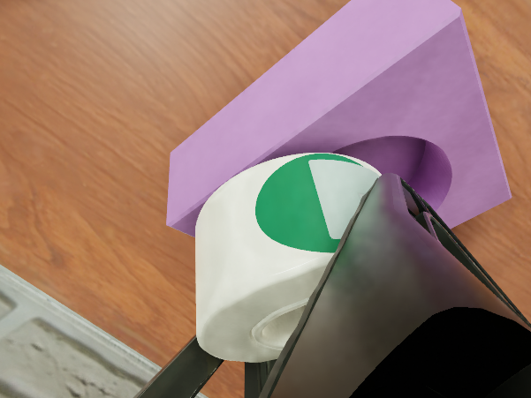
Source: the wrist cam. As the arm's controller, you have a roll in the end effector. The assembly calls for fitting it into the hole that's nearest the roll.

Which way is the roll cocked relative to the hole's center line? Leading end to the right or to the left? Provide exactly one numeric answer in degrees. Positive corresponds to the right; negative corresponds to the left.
0

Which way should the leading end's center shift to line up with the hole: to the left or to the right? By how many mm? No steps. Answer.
right, 19.0 mm

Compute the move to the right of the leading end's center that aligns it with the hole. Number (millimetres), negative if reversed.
19.0

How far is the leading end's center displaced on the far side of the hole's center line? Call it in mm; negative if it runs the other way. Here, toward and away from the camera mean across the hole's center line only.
-8.4

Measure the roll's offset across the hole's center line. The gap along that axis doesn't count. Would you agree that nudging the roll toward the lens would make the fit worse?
Yes
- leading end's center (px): (297, 224)
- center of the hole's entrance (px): (362, 210)
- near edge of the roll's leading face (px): (263, 158)
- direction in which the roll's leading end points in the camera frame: [-0.21, -0.76, 0.62]
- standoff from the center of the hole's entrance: 3.1 mm
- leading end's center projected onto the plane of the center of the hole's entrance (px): (294, 215)
